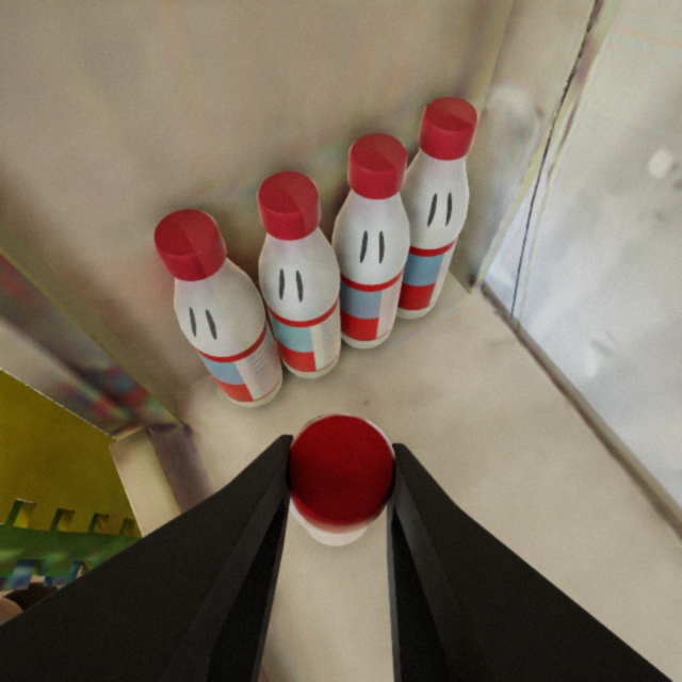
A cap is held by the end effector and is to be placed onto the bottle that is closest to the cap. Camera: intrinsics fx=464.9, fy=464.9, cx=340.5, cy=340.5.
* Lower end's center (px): (340, 478)
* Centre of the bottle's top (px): (330, 448)
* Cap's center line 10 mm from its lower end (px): (340, 469)
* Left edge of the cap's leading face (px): (288, 478)
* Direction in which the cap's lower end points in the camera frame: [-0.02, 0.45, 0.89]
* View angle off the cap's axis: 10.4°
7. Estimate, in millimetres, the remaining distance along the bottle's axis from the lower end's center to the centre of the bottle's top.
Can't tell exactly from nearly end-on: probably 9 to 25 mm. A side view would settle it.
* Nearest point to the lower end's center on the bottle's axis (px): (328, 427)
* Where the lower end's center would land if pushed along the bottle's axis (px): (340, 492)
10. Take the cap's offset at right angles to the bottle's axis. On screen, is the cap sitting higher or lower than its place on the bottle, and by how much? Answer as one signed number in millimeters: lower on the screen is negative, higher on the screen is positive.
-12.7 mm
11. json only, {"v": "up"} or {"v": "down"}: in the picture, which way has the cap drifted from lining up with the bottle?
{"v": "down"}
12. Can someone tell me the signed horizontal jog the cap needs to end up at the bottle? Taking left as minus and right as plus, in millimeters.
-3.1 mm
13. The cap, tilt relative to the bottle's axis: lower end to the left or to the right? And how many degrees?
Left, 1.1°
